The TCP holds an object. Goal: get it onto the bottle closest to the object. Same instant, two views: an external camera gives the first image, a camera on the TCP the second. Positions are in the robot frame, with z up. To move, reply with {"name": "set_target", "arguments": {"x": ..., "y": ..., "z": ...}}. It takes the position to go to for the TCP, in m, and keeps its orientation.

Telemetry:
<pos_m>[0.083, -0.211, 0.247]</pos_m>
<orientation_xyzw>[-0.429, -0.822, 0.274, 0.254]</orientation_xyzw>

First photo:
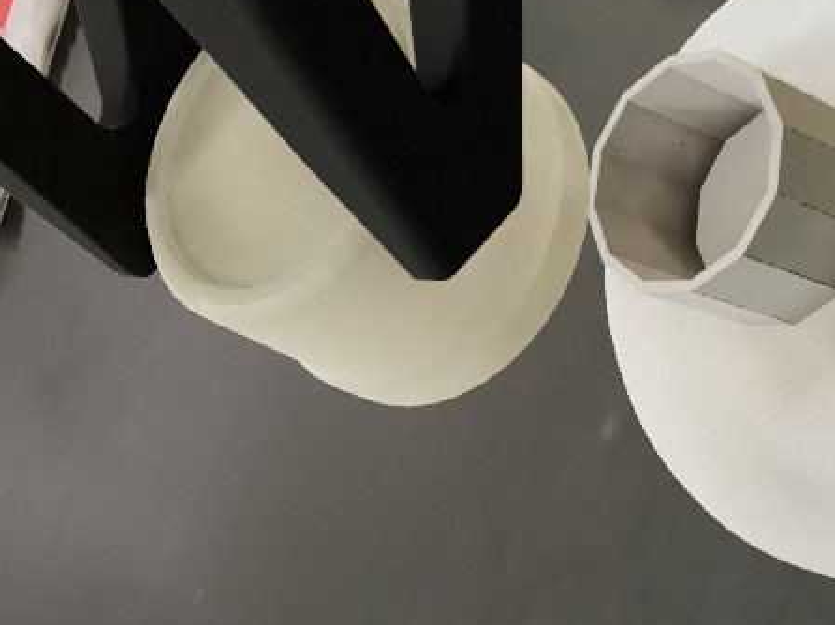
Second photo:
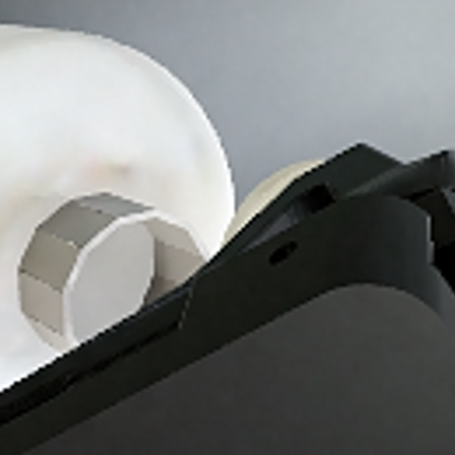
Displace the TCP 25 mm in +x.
{"name": "set_target", "arguments": {"x": 0.108, "y": -0.211, "z": 0.247}}
